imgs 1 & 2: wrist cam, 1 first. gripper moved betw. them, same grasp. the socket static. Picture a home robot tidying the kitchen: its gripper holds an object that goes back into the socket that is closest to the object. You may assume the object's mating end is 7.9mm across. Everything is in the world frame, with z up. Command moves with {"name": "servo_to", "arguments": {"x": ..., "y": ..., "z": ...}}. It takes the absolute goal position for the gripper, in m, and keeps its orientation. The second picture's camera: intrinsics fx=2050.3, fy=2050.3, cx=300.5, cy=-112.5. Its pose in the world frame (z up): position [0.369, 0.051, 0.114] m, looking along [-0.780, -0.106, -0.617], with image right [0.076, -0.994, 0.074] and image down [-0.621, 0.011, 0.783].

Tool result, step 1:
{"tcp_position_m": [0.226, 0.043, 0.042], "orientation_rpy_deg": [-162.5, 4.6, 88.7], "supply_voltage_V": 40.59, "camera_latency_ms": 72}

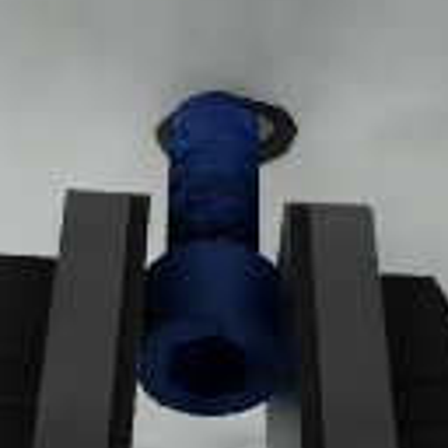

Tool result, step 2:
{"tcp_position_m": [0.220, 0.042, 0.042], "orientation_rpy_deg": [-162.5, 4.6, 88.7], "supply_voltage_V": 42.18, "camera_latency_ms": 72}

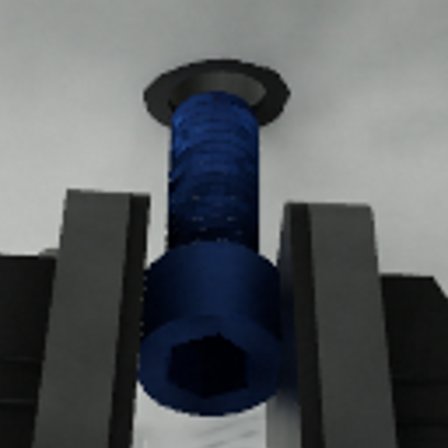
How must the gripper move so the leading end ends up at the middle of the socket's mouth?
{"name": "servo_to", "arguments": {"x": 0.222, "y": 0.042, "z": 0.041}}
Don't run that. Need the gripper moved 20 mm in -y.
{"name": "servo_to", "arguments": {"x": 0.220, "y": 0.022, "z": 0.042}}
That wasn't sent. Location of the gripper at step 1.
[0.226, 0.043, 0.042]
